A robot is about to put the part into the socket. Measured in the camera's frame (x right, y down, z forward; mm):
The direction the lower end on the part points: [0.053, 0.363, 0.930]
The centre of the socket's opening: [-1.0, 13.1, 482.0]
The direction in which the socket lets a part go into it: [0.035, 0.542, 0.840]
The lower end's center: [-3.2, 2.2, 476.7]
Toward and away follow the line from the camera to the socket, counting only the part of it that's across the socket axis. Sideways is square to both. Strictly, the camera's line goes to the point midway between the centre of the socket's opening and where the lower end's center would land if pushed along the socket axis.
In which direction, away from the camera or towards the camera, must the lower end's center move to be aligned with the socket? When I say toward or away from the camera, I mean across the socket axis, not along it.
Towards
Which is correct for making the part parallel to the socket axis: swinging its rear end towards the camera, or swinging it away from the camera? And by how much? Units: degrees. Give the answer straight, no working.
Away, 11 degrees
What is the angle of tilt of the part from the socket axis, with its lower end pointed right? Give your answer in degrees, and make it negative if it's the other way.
2
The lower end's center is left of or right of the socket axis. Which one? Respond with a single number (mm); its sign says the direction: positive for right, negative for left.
-1.5
